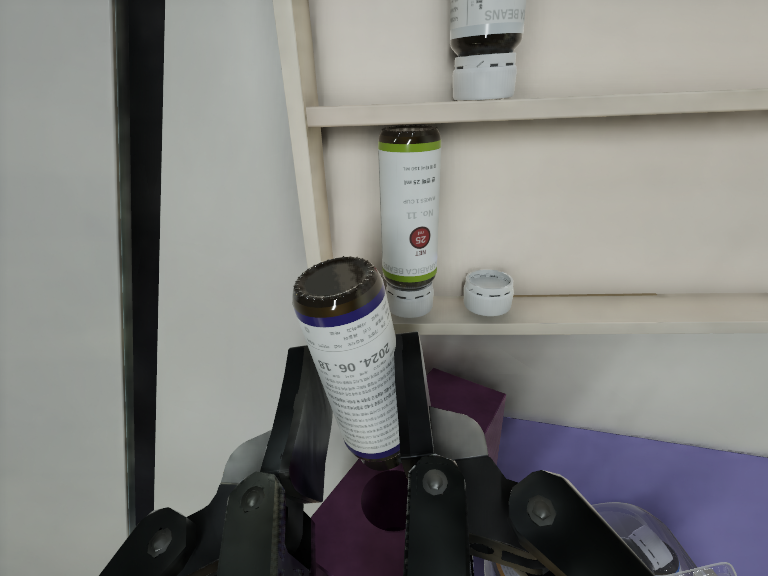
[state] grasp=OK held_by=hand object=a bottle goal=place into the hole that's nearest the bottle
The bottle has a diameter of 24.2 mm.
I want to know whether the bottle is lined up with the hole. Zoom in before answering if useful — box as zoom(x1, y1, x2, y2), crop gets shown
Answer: zoom(140, 176, 540, 576)
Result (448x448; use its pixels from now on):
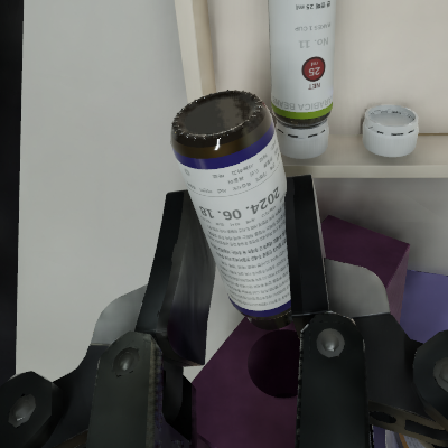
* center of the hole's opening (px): (283, 361)
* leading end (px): (273, 302)
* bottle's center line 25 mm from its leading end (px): (257, 247)
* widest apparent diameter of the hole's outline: 73 px
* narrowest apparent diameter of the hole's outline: 68 px
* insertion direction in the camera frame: [0.04, 0.88, 0.47]
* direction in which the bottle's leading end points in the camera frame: [0.19, 0.83, 0.53]

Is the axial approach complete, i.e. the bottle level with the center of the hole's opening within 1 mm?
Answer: no
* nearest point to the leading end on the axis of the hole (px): (280, 299)
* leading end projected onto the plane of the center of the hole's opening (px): (277, 364)

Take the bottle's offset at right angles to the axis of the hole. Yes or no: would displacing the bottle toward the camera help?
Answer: No

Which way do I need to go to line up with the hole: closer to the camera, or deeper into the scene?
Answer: Deeper into the scene.

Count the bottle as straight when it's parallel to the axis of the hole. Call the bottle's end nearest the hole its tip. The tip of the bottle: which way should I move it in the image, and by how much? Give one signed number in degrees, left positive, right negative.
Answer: 8°

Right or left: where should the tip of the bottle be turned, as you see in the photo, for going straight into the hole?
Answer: left

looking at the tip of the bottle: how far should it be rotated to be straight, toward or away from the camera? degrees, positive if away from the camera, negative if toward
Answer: -4°
